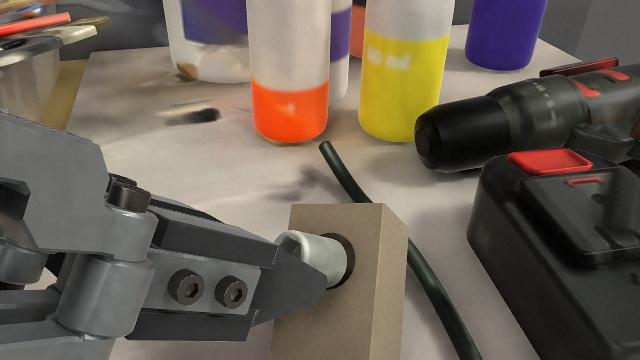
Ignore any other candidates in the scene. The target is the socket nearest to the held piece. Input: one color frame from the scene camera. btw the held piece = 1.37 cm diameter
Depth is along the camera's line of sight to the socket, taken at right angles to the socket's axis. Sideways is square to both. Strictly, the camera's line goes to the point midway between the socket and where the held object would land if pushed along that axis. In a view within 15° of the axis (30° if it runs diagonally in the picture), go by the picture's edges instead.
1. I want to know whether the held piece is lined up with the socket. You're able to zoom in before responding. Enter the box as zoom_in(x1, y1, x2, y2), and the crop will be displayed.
zoom_in(290, 210, 400, 320)
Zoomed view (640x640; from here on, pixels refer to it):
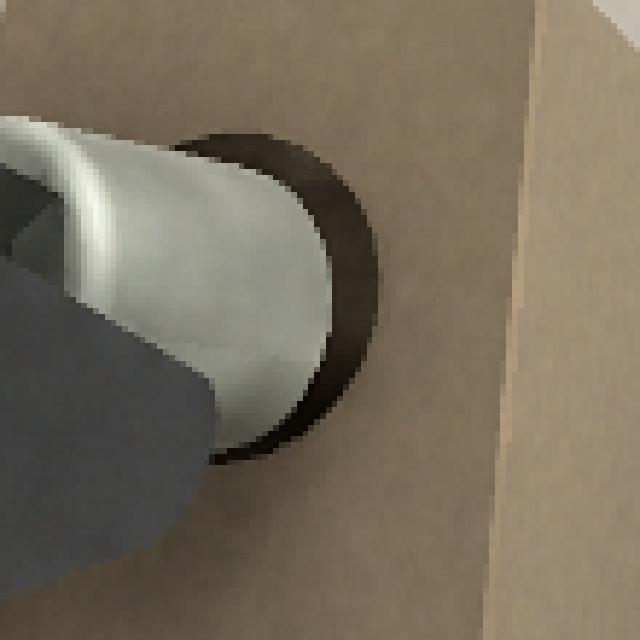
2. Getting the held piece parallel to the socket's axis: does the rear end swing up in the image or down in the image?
Up
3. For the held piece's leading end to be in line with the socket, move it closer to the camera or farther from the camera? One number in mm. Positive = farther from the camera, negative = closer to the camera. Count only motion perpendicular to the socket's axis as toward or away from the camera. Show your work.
Leading end at (226, 308), socket at (222, 294)
Gap along the axis ≈ 2.3 mm
Pushed straight in, it lands at (244, 317)
Its miss has a component of 30.0 px closer to the camera
Scale that way ≈ 18.15 px/mm
Offset = 30.0 / 18.15 = 1.7 mm
Answer: 1.7
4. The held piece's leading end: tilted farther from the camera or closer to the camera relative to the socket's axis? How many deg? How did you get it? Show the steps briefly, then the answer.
Leading end at (226, 308)
10 mm back along its center line: (93, 286)
If it were straight, that would be at (142, 264)
The difference has a component of 37.0 px farther from the camera
At about 19.12 px/mm, that's 37.0 / 19.12 = 1.9 mm
Its rear end leans asin(1.9 / 10) = 11° that way, so its leading end points closer to the camera
Answer: Closer, 11°
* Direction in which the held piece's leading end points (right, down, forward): [0.63, 0.23, 0.74]
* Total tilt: 16°
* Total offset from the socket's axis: 1.7 mm
